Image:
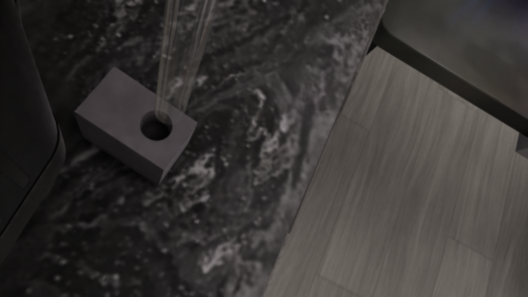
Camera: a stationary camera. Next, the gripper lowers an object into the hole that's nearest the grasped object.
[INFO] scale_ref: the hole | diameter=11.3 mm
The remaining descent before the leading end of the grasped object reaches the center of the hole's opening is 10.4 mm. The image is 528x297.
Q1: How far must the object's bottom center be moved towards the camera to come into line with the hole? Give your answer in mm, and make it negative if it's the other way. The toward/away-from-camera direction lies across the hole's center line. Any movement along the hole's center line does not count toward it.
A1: 3

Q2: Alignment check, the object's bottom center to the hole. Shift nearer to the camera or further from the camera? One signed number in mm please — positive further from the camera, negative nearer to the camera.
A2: -3
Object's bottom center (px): (169, 110)
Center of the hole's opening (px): (156, 125)
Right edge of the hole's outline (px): (172, 128)
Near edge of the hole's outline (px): (153, 140)
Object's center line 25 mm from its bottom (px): (175, 80)
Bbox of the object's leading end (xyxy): [154, 97, 184, 124]
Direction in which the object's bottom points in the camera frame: [-0.29, 0.26, 0.92]
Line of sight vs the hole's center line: 18°
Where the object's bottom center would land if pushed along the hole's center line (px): (167, 120)
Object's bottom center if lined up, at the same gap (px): (158, 115)
